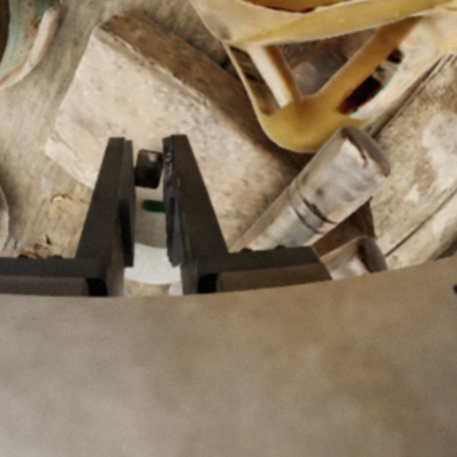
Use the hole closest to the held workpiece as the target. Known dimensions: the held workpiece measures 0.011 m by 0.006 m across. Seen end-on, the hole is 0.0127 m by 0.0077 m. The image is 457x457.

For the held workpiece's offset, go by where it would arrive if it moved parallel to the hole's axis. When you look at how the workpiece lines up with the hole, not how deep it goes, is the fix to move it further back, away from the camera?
Yes
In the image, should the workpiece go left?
No
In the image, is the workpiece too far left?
Yes
